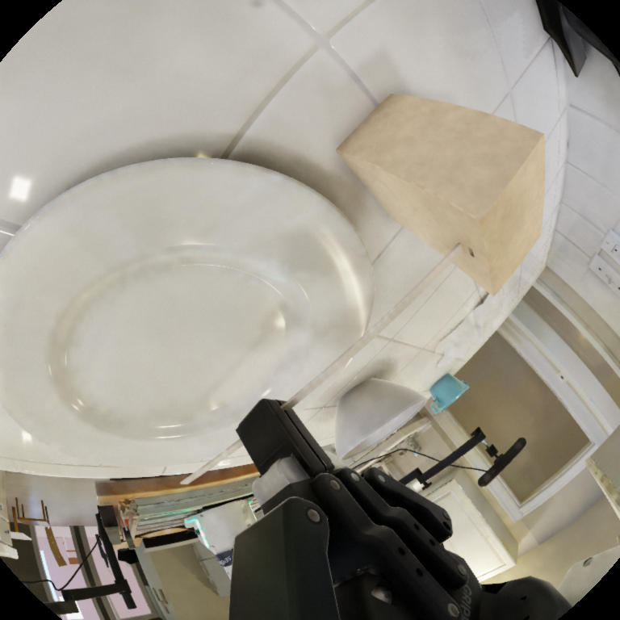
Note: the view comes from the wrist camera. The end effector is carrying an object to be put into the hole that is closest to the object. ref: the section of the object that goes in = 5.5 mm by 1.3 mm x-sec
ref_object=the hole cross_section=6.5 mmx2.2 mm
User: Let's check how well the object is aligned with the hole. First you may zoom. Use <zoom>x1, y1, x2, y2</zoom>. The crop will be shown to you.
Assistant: <zoom>380, 210, 490, 320</zoom>
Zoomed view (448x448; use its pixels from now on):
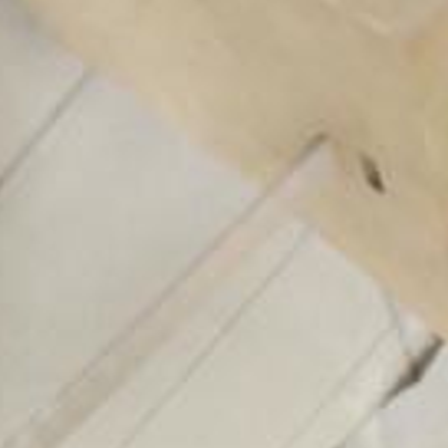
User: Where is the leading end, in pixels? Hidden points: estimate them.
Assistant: [328, 150]
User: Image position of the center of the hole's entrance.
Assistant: [371, 172]
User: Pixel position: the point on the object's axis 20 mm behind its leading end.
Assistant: [175, 305]
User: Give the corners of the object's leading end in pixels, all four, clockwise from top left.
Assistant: [319, 130], [329, 137], [337, 171], [327, 163]
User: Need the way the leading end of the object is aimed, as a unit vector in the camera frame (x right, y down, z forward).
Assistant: [0.70, -0.68, -0.21]
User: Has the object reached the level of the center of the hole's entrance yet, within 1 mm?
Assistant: yes
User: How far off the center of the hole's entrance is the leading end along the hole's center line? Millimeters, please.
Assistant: 0.8 mm
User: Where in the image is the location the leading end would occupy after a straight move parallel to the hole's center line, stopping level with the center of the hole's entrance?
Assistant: [333, 144]
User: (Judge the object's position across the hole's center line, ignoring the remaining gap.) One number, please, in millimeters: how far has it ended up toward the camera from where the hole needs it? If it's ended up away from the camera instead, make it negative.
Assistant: -1.6 mm
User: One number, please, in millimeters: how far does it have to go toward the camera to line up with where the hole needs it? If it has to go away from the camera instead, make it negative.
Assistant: +1.6 mm
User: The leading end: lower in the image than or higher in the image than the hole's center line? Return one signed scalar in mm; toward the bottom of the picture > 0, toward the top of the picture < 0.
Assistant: -4.0
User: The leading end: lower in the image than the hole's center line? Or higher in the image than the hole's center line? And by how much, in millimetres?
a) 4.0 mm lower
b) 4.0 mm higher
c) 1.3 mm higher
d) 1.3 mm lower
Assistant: b
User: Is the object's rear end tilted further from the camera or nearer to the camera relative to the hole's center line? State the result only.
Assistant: nearer
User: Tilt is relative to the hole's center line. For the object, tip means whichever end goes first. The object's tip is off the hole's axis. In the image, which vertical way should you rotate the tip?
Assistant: Up
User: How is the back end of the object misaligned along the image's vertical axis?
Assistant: Tilted up
